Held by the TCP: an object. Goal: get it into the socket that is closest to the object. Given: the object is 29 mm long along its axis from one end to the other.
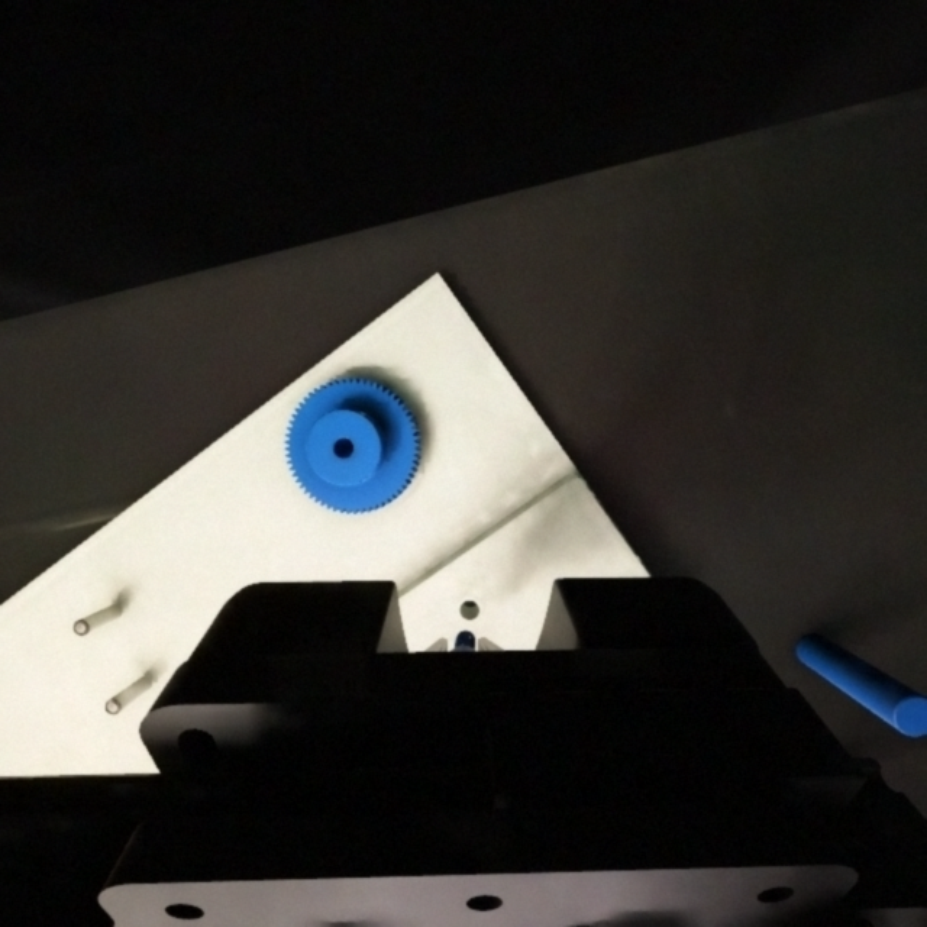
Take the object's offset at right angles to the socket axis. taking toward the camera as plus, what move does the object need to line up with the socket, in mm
+4.0 mm

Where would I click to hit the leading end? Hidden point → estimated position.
[465, 639]

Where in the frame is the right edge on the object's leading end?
[475, 640]

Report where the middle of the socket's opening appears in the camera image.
[469, 610]

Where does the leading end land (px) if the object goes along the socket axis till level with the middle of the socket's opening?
[467, 618]

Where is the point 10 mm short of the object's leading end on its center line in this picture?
[464, 650]

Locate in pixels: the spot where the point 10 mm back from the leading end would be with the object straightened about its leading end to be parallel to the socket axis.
[464, 652]
